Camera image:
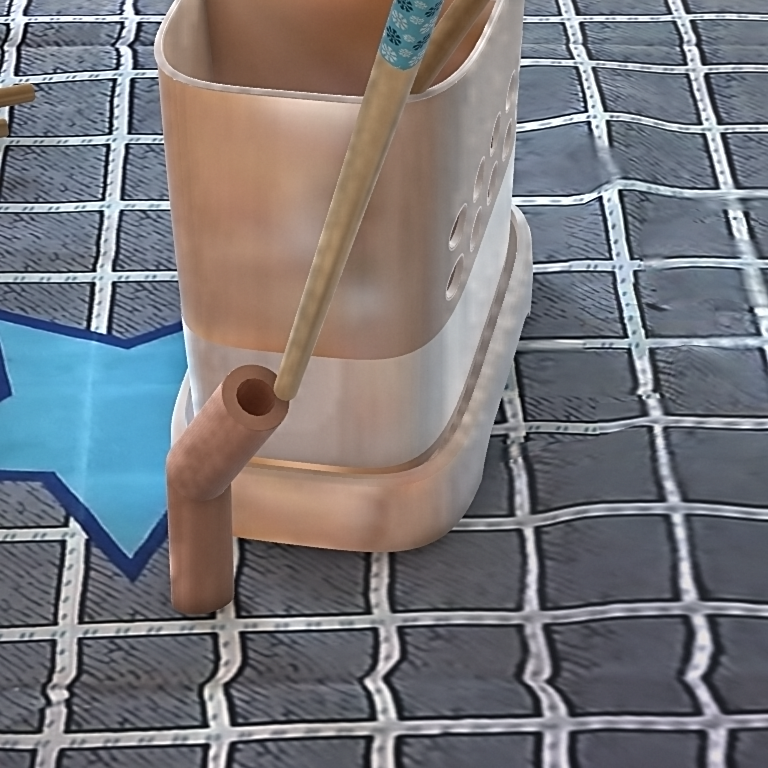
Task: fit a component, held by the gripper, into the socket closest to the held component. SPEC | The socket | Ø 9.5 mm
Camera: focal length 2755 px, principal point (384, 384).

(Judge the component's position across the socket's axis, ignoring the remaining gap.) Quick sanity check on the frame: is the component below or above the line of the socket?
Above
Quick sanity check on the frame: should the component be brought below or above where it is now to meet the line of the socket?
Below
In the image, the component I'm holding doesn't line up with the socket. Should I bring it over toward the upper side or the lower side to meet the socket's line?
lower
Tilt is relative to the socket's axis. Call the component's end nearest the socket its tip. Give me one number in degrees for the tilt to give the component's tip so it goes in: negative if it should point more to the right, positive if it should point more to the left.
+10°
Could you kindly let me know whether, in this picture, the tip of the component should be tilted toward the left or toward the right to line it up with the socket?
The tip should be tilted toward the left.
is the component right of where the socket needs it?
yes
